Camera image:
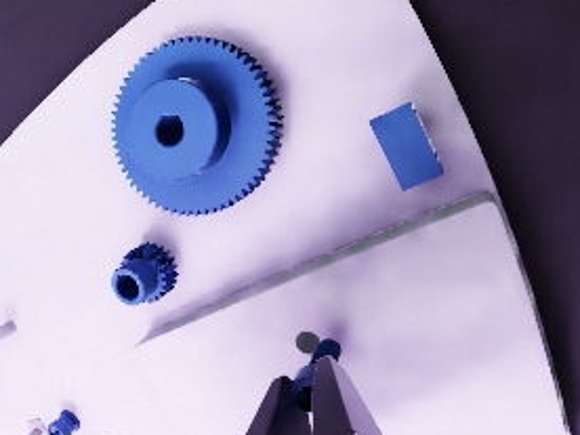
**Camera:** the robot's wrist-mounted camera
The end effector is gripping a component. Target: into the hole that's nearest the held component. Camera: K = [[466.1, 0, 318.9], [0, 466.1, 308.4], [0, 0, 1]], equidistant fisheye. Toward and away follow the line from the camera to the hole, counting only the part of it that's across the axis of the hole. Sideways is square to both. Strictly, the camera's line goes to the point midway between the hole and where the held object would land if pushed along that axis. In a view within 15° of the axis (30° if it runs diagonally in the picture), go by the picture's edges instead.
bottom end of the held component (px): (329,348)
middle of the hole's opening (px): (307,343)
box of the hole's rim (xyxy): [295, 331, 320, 354]
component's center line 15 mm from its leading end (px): (319,371)
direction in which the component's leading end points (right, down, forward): [0.23, -0.41, 0.89]
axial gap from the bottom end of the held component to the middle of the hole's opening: 2 mm
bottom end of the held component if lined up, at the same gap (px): (306,345)
